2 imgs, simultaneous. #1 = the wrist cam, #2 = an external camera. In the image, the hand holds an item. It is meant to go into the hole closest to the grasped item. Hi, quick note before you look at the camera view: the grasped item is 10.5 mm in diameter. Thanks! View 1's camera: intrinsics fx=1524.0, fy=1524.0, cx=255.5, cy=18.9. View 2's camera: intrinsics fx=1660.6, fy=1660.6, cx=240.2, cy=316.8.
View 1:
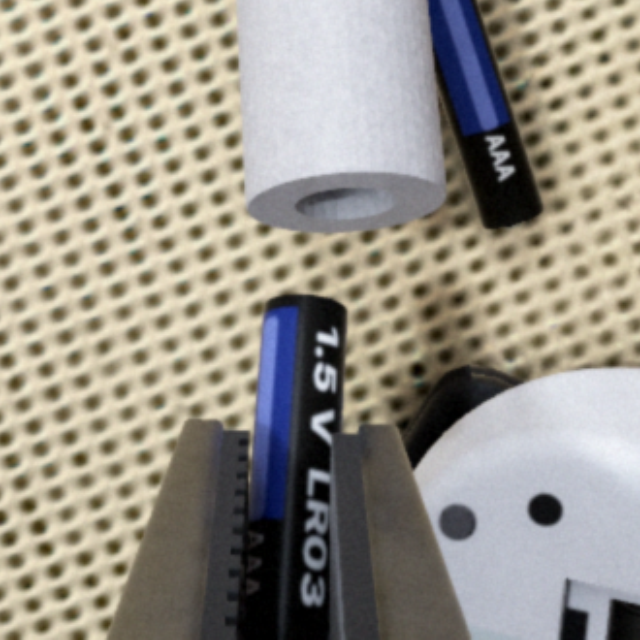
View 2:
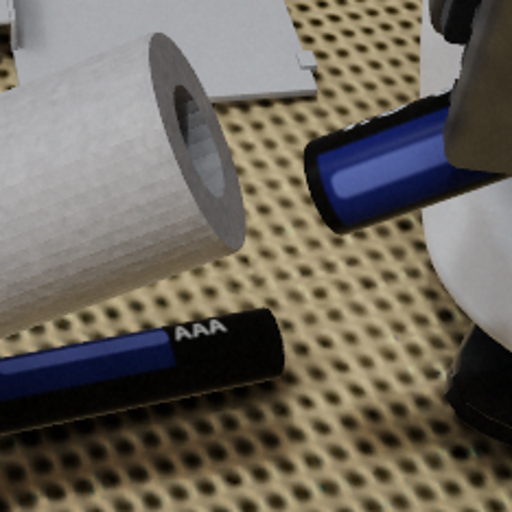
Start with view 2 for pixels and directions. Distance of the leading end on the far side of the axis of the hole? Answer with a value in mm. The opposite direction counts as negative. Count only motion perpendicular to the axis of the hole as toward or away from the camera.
0.3
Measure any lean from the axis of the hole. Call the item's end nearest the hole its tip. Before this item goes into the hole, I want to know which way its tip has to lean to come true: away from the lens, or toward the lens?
Toward the lens
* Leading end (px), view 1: (306, 304)
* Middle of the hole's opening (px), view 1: (346, 204)
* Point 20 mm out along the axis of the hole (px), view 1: (358, 367)
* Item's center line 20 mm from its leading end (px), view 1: (295, 466)
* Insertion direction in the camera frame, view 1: [-0.05, -0.91, 0.41]
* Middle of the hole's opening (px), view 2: (199, 141)
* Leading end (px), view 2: (322, 190)
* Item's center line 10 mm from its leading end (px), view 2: (409, 158)
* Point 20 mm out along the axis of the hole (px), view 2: (376, 72)
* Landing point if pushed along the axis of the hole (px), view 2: (231, 223)
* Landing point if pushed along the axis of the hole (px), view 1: (301, 224)
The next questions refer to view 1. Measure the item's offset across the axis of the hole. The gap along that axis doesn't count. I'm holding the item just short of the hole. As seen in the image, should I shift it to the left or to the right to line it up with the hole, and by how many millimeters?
To the right, 5.8 mm
